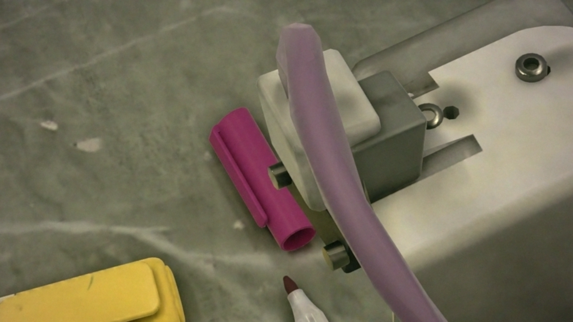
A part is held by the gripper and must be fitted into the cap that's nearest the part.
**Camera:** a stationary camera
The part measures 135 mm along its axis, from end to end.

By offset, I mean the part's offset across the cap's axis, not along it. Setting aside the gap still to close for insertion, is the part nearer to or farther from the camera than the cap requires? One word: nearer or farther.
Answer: nearer
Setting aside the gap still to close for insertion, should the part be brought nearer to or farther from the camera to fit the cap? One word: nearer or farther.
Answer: farther
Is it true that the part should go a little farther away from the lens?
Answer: Yes
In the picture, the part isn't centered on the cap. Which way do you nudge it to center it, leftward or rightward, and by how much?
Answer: Rightward, 8.1 mm
